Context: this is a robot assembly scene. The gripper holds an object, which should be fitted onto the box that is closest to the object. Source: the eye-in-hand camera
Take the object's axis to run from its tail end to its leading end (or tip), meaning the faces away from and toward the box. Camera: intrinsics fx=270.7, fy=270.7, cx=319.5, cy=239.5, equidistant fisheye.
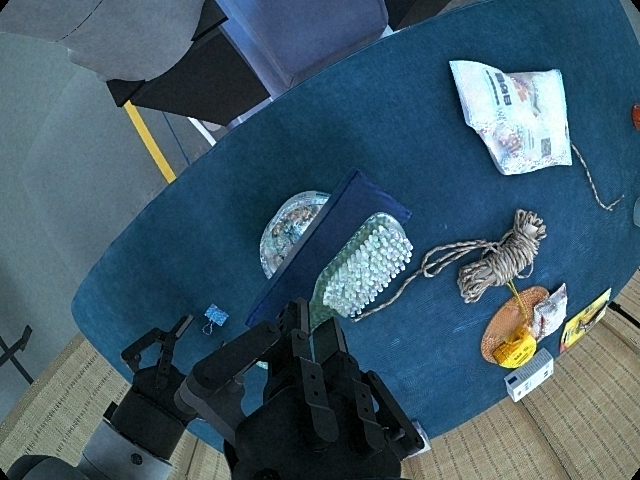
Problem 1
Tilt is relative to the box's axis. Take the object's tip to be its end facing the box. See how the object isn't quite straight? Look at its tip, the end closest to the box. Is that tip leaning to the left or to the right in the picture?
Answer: Right

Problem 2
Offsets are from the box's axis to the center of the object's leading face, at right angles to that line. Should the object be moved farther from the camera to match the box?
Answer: No

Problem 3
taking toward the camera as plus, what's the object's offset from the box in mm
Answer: -13.2 mm

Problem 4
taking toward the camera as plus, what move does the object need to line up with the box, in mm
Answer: +13.2 mm

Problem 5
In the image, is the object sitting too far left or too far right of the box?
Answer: Left

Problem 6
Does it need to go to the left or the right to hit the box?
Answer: right

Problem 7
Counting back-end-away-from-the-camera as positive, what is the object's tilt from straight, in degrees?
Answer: 6 degrees

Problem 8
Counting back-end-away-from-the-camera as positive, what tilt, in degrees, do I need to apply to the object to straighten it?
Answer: -6 degrees

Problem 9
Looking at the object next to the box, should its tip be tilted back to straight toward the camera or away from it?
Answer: Its tip should be tilted back away from the camera.
